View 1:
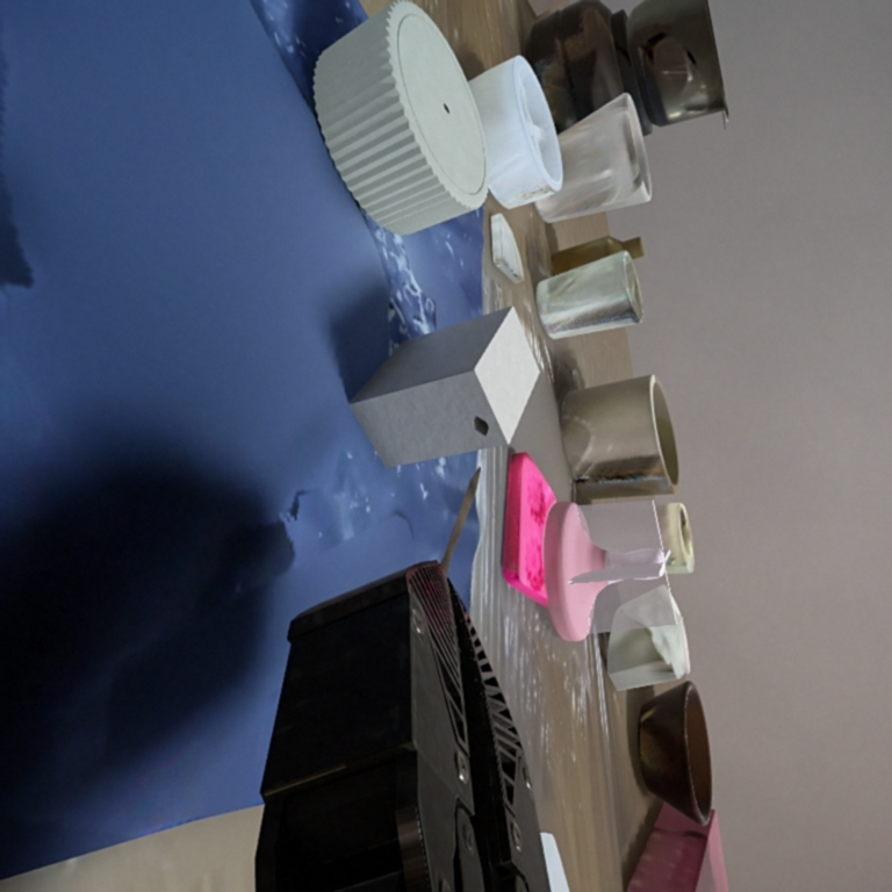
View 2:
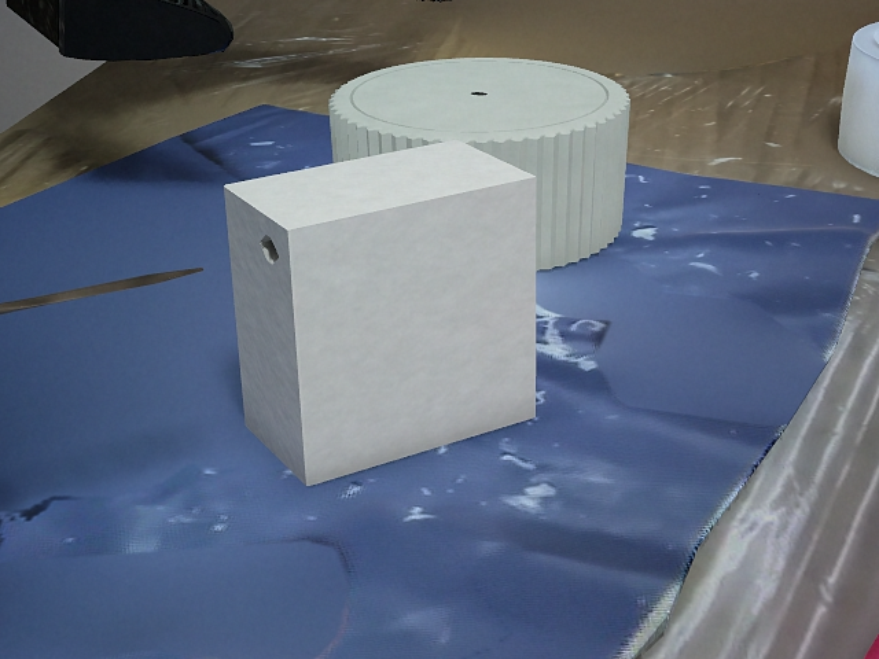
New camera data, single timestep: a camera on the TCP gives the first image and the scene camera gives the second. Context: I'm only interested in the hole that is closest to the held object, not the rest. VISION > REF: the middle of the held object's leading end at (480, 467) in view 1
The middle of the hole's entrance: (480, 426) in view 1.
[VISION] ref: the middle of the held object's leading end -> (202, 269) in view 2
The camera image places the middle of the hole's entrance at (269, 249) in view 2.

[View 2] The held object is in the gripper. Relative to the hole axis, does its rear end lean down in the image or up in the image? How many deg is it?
Up, 1 degree

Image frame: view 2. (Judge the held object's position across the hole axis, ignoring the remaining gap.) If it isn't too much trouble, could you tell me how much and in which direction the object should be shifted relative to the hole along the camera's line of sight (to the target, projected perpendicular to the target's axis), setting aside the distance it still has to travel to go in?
7 mm away from the camera

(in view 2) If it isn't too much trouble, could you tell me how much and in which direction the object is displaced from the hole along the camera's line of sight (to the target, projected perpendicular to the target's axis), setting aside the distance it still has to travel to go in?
7 mm toward the camera
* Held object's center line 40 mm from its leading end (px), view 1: (450, 550)
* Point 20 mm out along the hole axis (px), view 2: (175, 270)
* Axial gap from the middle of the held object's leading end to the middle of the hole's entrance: 17 mm
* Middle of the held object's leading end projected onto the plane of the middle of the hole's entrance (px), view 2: (283, 251)
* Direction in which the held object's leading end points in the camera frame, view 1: [0.27, -0.60, 0.76]

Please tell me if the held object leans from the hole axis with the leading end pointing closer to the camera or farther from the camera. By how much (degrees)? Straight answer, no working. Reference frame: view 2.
Farther, 3 degrees

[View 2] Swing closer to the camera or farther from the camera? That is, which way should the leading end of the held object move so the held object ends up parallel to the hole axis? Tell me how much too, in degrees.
Closer, 3 degrees
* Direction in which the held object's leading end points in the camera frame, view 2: [0.84, -0.20, 0.50]
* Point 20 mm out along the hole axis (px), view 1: (464, 457)
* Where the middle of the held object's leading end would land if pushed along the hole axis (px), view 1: (492, 440)
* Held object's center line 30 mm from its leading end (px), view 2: (49, 299)

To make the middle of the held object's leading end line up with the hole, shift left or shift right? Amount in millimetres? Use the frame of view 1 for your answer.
Left, 6 mm

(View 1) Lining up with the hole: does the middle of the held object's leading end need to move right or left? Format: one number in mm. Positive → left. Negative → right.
+6

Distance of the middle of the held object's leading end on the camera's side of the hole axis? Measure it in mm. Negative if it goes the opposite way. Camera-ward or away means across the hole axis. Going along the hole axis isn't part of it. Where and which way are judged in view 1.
-4

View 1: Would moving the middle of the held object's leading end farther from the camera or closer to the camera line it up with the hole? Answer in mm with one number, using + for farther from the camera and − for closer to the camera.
-4
